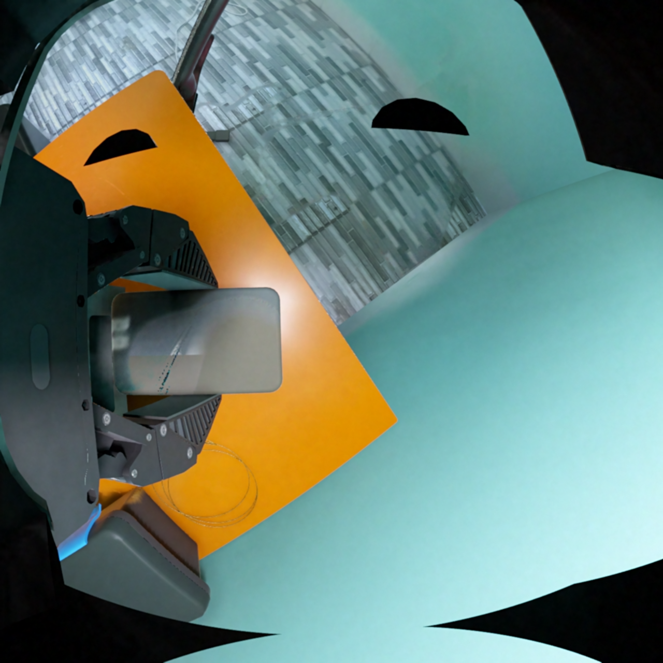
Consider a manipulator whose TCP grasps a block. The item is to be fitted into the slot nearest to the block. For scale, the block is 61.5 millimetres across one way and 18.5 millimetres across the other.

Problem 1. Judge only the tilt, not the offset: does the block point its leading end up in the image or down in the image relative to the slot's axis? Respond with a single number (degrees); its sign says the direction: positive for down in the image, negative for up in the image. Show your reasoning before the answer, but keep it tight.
Leading end at [116, 343]
50 mm back along its center line: [190, 341]
If it were straight, that would be at [182, 347]
The difference has a component of 7.6 px up in the image
At about 1.73 px/mm, that's 7.6 / 1.73 = 4.4 mm
Its rear end leans asin(4.4 / 50) = 5° that way, so its leading end points down in the image
So: 5

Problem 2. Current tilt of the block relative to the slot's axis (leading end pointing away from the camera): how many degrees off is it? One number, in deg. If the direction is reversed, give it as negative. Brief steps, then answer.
If it were straight, the block would be seen about 49° from end-on
It's seen about 64° from end-on
Its rear end leans 64 - 49 = 15° farther from the camera, so its leading end points closer to the camera
So: -15

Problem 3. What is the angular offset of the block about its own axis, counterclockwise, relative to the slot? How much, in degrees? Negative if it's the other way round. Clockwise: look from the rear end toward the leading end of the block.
-3

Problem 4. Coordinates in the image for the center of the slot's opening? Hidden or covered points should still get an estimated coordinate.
[101, 366]

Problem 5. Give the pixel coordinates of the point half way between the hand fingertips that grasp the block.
[202, 341]

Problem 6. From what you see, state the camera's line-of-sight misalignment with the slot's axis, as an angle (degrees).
47

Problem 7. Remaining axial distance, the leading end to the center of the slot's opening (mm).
13.4 mm

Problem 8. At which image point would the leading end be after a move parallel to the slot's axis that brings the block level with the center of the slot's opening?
[101, 342]

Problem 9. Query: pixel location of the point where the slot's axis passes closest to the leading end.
[116, 368]

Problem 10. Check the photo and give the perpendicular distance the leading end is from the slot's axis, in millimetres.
15.3
